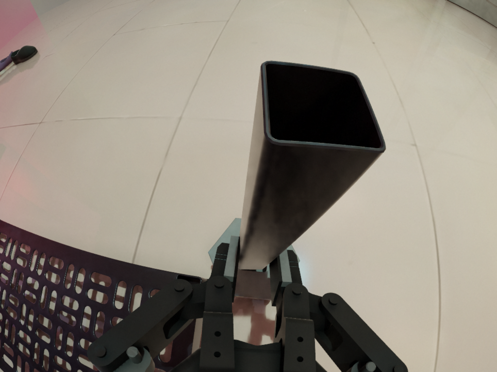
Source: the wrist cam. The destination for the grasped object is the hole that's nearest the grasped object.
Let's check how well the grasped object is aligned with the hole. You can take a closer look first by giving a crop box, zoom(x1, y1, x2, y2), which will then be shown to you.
zoom(200, 210, 300, 310)
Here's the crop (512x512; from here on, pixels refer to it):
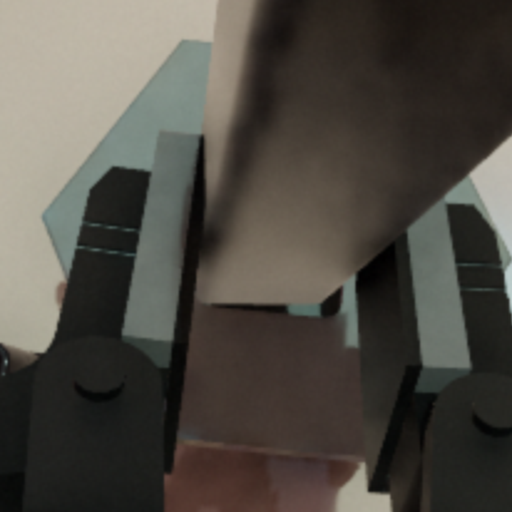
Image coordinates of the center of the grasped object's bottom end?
(260, 238)
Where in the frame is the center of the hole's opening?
(274, 241)
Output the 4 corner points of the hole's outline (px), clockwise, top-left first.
(210, 165), (353, 177), (340, 318), (193, 304)
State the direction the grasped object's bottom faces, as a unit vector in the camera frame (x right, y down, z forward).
[-0.07, 0.43, 0.90]
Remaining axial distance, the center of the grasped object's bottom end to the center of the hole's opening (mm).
Can't tell exactly from nearly end-on: probably 3 to 27 mm. A side view would settle it.
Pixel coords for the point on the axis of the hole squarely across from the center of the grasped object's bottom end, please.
(270, 214)
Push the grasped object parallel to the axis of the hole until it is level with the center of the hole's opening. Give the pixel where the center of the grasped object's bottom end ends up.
(265, 263)
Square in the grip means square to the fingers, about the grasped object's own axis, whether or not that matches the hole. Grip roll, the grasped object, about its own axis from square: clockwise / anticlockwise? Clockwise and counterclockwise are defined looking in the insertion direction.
Anticlockwise
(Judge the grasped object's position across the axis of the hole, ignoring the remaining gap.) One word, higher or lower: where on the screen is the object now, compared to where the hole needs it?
lower
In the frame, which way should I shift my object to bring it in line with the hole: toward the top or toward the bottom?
top
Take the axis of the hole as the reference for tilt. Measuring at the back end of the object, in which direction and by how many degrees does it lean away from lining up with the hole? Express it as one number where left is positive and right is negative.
-6.4°
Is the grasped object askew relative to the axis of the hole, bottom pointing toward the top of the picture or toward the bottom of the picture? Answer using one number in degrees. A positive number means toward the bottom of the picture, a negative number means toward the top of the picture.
-2.4
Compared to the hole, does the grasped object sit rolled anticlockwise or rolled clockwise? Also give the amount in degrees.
6.1° anticlockwise
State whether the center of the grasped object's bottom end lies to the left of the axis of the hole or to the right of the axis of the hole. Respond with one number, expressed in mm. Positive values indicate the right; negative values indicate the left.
-2
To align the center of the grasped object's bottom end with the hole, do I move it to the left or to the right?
Right
